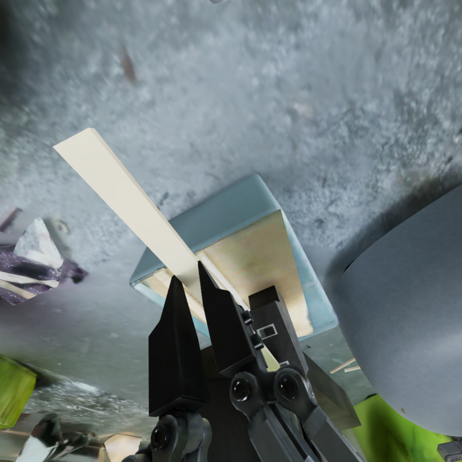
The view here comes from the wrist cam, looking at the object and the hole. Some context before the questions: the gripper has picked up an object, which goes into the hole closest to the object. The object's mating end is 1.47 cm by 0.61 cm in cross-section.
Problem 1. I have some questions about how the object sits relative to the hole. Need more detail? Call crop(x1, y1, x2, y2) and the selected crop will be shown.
crop(220, 320, 320, 420)
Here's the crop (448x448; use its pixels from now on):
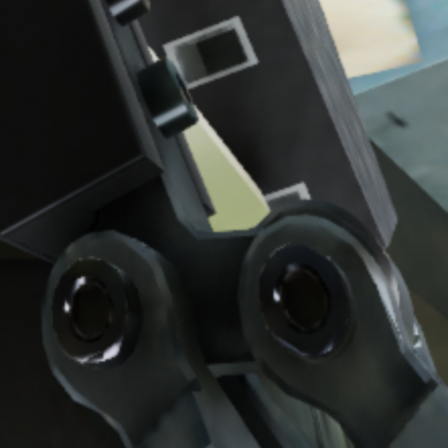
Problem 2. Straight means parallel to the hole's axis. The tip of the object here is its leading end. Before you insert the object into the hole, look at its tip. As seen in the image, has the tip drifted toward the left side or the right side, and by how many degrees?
The right side, 3.5 degrees
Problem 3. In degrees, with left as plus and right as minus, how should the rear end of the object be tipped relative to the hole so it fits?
-3.5°
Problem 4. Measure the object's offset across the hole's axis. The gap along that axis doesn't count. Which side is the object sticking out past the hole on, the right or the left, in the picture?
left
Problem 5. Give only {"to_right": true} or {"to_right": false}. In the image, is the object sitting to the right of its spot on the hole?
{"to_right": false}
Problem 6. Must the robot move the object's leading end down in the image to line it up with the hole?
yes
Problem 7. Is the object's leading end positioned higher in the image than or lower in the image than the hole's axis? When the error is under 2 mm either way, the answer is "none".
none
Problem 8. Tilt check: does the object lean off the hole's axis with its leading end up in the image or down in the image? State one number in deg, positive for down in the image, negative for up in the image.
26.4
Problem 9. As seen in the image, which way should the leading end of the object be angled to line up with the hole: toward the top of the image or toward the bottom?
top
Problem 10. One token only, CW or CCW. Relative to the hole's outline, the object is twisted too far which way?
CCW
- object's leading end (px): (239, 218)
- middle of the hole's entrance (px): (272, 224)
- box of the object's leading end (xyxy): [206, 189, 273, 248]
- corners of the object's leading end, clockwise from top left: (206, 220), (260, 189), (273, 217), (217, 248)
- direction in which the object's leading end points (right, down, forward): [0.42, 0.74, 0.53]
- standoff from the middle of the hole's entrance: 4.8 mm
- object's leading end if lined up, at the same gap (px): (268, 229)
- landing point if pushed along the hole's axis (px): (243, 214)
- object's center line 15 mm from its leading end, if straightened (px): (224, 233)
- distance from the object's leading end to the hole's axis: 6.7 mm
